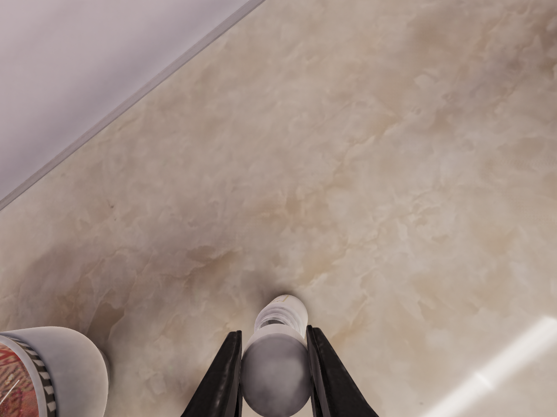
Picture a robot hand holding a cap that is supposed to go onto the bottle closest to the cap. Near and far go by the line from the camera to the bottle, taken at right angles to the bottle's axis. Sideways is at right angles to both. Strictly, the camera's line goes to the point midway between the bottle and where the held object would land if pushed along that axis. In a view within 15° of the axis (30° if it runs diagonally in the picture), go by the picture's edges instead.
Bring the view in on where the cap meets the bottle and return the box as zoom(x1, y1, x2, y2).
zoom(220, 270, 360, 410)
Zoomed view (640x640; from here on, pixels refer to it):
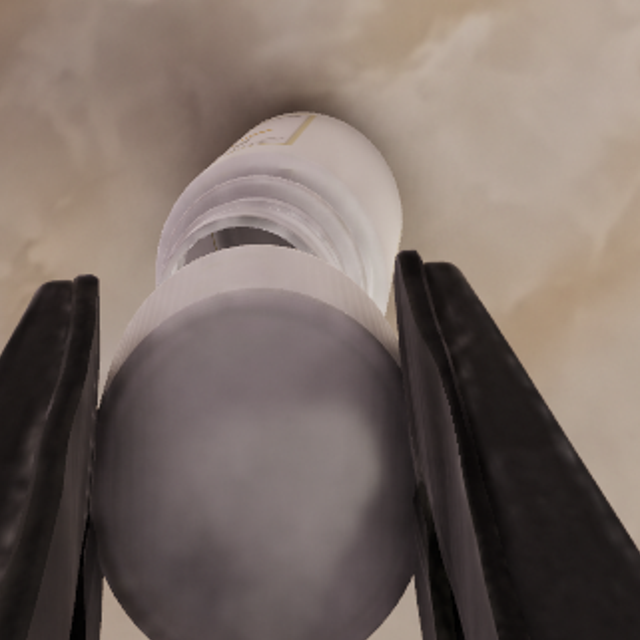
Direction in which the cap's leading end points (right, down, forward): [-0.01, 0.21, 0.98]

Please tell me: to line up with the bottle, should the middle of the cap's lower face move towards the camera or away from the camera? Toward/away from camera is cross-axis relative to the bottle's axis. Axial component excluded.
Away

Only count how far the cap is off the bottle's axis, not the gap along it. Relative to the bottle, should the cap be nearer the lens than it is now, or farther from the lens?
Farther
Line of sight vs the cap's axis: 22 deg
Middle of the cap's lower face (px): [258, 411]
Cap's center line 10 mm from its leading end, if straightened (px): [236, 462]
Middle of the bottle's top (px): [244, 319]
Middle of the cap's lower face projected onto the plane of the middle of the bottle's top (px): [312, 285]
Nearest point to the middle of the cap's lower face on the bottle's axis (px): [166, 457]

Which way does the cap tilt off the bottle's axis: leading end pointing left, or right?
Left

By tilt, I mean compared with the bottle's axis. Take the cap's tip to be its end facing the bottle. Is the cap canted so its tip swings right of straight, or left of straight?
Left
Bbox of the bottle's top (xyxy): [152, 216, 338, 425]
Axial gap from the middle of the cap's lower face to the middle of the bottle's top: 37 mm
